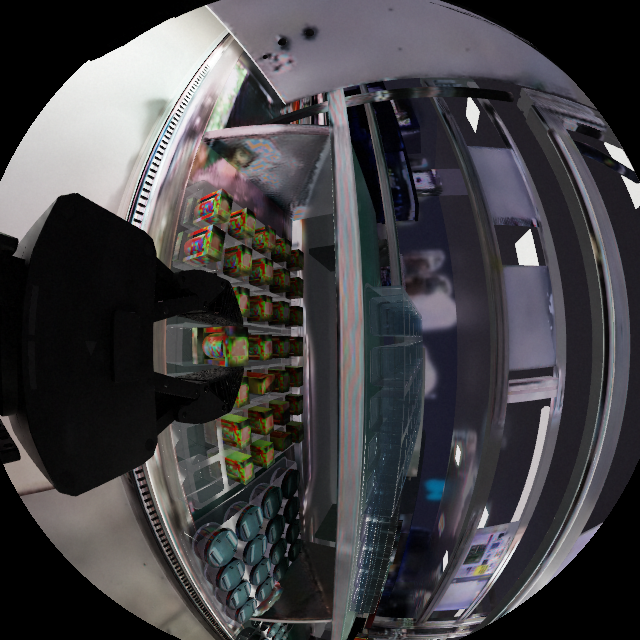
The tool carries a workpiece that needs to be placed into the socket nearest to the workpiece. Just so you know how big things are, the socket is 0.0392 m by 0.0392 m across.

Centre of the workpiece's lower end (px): (205,345)
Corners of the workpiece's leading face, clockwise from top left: (191,331), (218,332), (218,358), (192,359)
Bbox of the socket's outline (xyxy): [182, 321, 213, 367]
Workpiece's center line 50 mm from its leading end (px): (237,346)
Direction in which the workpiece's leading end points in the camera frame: [-0.86, 0.06, 0.51]
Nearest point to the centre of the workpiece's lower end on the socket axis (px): (201,345)
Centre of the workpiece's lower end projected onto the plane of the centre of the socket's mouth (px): (202,345)
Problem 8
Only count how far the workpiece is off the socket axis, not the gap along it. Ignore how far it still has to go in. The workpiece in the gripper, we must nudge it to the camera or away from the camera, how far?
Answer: To the camera, 4.8 mm.
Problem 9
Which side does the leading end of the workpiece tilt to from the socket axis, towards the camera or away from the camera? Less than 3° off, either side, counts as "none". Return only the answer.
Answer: Away
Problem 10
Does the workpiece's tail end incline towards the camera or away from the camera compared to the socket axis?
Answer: Towards
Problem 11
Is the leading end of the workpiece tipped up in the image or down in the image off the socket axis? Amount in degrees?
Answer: 0°
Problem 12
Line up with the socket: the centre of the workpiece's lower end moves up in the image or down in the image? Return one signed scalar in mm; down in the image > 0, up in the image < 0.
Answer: -0.2
